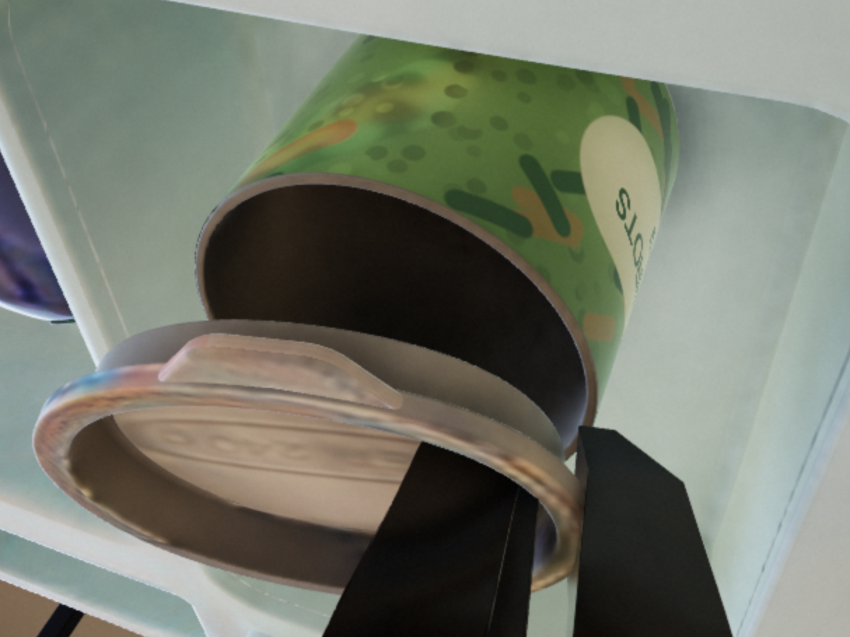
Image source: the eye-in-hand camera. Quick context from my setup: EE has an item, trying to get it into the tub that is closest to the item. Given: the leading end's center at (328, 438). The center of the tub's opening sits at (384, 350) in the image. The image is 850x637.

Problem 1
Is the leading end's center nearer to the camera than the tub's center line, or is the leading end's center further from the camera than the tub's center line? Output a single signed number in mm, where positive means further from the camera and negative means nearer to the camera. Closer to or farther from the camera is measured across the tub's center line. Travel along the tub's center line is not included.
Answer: -9.1
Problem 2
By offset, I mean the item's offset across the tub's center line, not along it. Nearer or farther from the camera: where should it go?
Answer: farther
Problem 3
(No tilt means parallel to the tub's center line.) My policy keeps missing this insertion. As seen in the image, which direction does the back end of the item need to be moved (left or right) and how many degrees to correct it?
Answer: Left, 15.6 degrees
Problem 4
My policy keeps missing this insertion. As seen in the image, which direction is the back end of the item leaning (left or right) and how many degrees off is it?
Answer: Right, 15.6 degrees
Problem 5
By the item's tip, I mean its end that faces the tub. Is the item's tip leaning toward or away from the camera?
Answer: It's leaning toward the camera.
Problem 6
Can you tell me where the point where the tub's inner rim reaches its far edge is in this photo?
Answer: (334, 441)
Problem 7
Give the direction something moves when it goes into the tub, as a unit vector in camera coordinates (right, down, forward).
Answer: [0.38, -0.68, 0.63]
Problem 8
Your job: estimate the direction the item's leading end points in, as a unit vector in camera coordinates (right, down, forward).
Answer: [0.15, -0.83, 0.54]
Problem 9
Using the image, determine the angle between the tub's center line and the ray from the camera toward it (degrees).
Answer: 53.9
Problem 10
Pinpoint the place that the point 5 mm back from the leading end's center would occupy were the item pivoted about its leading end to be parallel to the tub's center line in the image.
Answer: (310, 471)
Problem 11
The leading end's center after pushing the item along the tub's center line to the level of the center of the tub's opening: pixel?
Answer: (398, 313)
